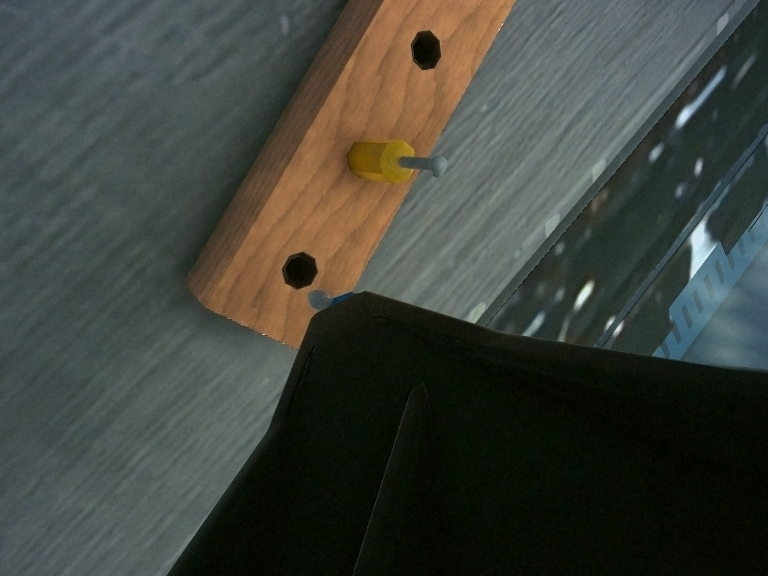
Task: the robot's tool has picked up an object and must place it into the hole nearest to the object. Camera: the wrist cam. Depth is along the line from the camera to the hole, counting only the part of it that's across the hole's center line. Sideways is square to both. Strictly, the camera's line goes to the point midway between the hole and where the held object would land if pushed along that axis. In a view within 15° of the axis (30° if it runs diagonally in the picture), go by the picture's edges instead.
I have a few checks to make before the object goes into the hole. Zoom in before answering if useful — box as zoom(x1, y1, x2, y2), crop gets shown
zoom(240, 220, 350, 330)
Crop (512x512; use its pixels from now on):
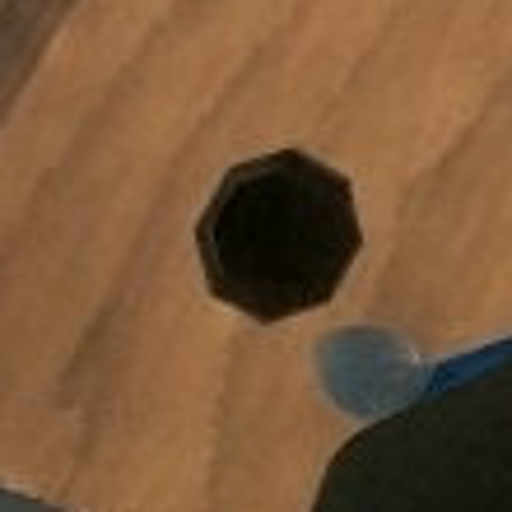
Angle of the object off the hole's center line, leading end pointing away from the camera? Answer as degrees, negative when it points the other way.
-0.7
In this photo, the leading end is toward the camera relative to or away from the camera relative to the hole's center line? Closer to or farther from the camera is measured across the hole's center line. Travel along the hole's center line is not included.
Toward
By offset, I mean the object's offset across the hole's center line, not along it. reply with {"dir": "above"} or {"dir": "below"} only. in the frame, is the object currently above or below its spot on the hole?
{"dir": "below"}
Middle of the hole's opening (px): [279, 236]
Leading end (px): [326, 347]
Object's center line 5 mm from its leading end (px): [371, 373]
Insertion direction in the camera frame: [-0.51, -0.24, 0.83]
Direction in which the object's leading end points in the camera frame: [-0.53, -0.23, 0.82]
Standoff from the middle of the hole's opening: 14 mm
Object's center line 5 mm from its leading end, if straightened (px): [369, 374]
